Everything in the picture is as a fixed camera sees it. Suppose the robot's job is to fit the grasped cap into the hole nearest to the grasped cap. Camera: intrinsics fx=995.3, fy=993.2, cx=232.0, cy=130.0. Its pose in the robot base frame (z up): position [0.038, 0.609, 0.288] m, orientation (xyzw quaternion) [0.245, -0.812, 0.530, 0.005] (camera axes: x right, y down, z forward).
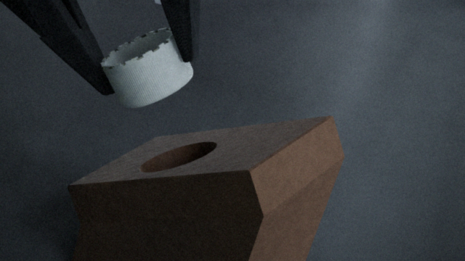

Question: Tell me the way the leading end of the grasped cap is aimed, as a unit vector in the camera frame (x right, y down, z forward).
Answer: [0.40, 0.85, 0.34]
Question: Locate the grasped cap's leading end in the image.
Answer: (158, 89)
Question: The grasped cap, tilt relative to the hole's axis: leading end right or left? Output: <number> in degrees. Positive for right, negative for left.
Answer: 8
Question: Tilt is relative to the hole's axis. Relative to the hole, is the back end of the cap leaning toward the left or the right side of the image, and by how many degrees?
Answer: Toward the left side, 8 degrees
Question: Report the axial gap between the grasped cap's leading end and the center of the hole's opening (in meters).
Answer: 0.027
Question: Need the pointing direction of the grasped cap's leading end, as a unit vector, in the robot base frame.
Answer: [-0.61, -0.17, -0.77]
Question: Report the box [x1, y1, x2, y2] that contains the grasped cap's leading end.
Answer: [122, 70, 194, 109]
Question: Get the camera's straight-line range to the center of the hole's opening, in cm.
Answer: 38.1 cm
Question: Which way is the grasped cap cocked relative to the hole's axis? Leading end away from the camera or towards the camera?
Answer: Away
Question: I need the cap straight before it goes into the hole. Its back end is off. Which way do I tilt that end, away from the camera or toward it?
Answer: Away from the camera.
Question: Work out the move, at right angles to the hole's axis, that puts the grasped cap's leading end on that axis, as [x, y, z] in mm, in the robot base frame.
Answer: [1.4, -1.0, -1.0]
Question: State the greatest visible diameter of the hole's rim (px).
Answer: 81
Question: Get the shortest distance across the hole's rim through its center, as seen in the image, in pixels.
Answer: 18
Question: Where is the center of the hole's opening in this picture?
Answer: (178, 156)
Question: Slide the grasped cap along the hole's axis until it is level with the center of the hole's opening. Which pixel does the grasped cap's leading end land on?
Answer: (180, 156)
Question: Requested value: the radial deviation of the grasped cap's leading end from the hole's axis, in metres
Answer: 0.002
